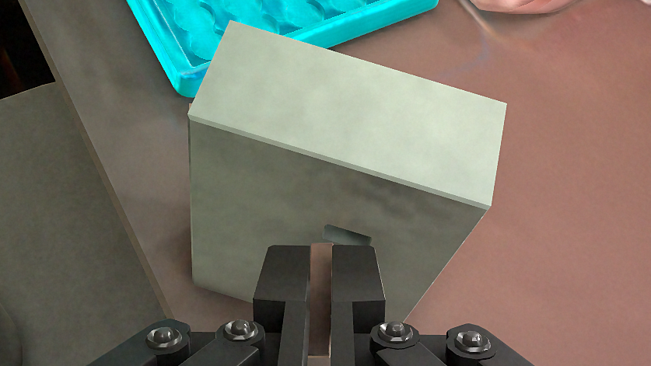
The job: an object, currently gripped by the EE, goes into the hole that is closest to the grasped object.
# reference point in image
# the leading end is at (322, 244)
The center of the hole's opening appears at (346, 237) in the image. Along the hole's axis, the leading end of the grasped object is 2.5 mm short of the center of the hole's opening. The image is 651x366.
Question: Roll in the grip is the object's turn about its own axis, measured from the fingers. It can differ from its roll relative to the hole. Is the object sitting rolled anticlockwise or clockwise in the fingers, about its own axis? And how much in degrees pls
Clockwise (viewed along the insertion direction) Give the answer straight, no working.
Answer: anticlockwise, 5°
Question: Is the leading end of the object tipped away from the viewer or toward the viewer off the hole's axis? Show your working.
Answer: If it were straight, the object would be seen about 65° from end-on
It's seen about 62° from end-on
Its tail end leans 65 - 62 = 3° toward the viewer, so its leading end points away from the viewer
=> away
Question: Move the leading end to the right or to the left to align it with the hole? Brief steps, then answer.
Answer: Leading end at (322, 244), hole at (346, 237)
Gap along the axis ≈ 2.5 mm
Pushed straight in, it lands at (326, 232)
Its miss has a component of 21.1 px to the left
Scale that way ≈ 5.27 px/mm
Offset = 21.1 / 5.27 = 4.0 mm
=> right
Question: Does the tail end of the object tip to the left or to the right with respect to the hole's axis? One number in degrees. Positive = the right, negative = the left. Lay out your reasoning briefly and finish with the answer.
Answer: Leading end at (322, 244)
20 mm back along its center line: (318, 348)
If it were straight, that would be at (293, 345)
The difference has a component of 24.6 px to the right
At about 5.79 px/mm, that's 24.6 / 5.79 = 4.2 mm
Its tail end leans asin(4.2 / 20) = 12° that way, so its leading end points to the left
=> +12
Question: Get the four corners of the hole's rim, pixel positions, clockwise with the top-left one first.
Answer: (325, 223), (373, 237), (366, 251), (320, 237)
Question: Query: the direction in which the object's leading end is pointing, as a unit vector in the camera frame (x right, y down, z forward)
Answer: [0.04, -0.81, 0.58]
